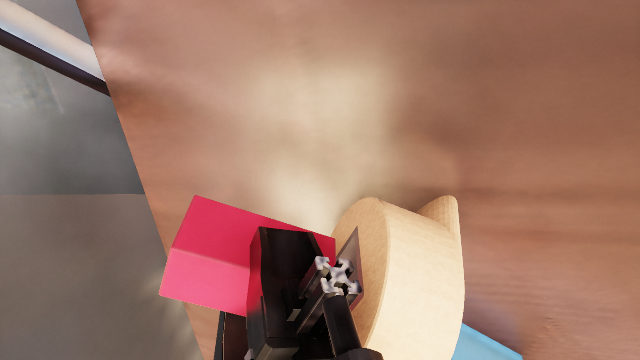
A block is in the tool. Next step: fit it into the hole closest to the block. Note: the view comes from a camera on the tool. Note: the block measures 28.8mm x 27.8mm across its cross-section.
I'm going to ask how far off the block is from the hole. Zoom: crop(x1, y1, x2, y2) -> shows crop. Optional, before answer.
crop(90, 50, 400, 360)
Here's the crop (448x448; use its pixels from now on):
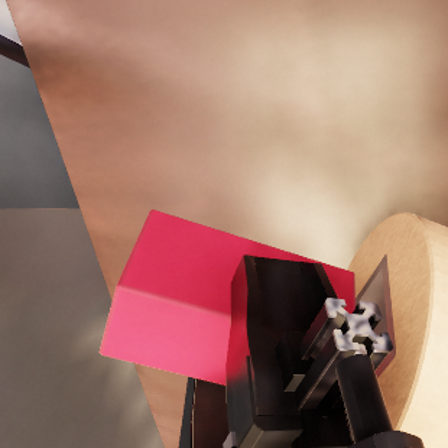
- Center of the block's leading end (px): [336, 339]
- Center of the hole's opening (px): [360, 340]
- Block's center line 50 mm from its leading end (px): [163, 290]
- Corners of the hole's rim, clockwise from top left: [382, 267], [389, 352], [336, 418], [337, 331]
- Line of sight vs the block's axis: 72°
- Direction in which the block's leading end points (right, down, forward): [0.92, 0.32, 0.23]
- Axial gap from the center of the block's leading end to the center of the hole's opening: 0.0042 m
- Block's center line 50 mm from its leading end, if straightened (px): [165, 286]
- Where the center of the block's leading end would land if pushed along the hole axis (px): [349, 343]

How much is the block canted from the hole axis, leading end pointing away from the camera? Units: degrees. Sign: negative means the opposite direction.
0

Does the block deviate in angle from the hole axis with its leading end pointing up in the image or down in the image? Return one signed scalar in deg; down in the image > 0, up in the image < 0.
-1

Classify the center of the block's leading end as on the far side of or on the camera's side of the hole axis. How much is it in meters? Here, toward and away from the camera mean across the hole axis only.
Far side, 0.0077 m

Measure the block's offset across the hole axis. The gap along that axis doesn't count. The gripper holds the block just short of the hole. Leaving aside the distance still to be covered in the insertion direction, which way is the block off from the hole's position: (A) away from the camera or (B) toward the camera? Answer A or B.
A

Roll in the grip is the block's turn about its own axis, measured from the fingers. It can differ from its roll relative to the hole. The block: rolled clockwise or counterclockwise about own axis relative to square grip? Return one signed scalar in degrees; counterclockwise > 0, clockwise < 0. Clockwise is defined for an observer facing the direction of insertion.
-2
